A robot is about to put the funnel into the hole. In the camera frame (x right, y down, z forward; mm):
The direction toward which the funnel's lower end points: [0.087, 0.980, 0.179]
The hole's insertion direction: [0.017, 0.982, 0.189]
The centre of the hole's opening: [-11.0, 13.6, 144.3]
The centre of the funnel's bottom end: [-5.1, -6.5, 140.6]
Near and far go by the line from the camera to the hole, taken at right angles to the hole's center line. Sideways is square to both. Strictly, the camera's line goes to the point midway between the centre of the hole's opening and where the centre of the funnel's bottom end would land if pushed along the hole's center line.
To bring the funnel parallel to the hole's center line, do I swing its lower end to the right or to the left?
left
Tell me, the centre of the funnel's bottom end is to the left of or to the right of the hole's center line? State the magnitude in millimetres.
right, 6.2 mm
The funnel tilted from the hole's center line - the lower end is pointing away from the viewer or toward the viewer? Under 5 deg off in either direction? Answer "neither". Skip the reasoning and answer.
neither
